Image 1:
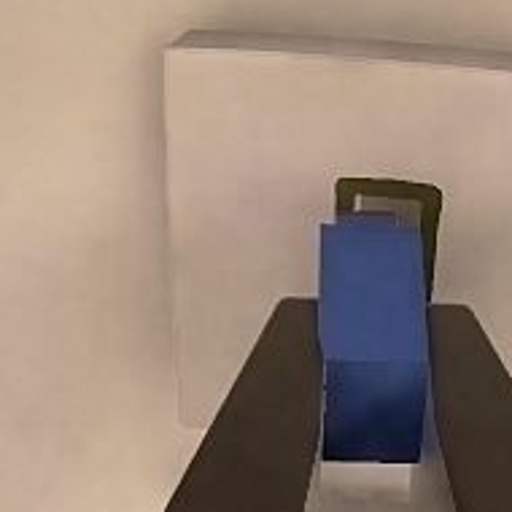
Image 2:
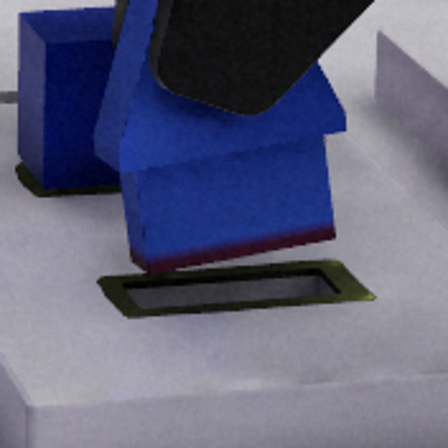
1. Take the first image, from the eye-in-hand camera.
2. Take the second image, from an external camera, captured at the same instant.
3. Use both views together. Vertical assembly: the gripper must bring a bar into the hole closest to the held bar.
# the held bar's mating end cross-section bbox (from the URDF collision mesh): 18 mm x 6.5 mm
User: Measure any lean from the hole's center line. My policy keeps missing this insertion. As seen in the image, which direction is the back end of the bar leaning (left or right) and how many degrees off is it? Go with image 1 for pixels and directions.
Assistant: Right, 6 degrees
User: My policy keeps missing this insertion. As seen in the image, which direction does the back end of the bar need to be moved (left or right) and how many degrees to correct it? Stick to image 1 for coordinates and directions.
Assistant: Left, 6 degrees
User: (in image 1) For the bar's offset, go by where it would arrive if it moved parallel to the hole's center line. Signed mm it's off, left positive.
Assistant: 1.8 mm
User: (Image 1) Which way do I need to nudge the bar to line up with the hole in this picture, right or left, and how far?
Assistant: Right, 1.8 mm
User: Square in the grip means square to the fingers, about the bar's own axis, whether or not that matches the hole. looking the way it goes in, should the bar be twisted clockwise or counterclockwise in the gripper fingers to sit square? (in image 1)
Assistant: clockwise
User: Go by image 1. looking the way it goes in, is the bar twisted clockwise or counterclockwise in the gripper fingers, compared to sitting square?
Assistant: counterclockwise
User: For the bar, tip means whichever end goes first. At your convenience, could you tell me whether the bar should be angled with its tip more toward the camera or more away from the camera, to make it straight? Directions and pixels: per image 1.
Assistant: Toward
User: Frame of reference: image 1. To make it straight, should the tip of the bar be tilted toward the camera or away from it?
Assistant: The tip should be tilted 7° toward the camera.
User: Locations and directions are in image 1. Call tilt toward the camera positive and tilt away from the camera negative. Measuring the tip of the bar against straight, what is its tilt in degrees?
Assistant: -7°
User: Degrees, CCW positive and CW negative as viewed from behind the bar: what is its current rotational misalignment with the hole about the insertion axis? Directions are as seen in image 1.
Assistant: 3°
